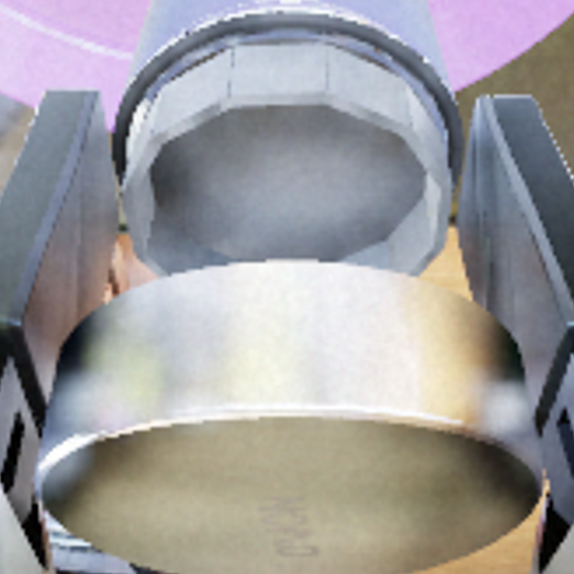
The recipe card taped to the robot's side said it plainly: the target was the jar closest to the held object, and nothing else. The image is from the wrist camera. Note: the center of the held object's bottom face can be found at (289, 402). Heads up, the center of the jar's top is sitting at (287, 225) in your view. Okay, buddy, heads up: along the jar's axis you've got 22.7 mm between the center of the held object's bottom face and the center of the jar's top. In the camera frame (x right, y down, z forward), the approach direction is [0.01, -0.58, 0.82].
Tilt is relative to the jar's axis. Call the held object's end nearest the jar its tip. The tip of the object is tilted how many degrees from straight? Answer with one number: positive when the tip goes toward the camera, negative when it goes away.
+3°
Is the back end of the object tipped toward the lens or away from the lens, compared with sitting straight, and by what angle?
Away from the lens, 3°
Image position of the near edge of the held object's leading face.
(291, 259)
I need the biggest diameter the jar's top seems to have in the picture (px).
329
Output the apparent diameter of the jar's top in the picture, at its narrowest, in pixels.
233
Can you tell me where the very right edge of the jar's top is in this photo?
(452, 224)
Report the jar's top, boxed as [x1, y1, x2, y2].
[123, 91, 451, 324]
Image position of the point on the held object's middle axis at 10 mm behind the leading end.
(289, 499)
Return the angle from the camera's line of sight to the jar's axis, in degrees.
46
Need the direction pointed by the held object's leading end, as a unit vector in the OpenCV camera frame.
[0.01, -0.62, 0.78]
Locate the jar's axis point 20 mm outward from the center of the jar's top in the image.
(286, 374)
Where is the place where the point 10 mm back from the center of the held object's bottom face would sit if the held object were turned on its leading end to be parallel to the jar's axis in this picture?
(289, 497)
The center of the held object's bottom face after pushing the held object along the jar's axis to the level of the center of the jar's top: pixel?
(290, 230)
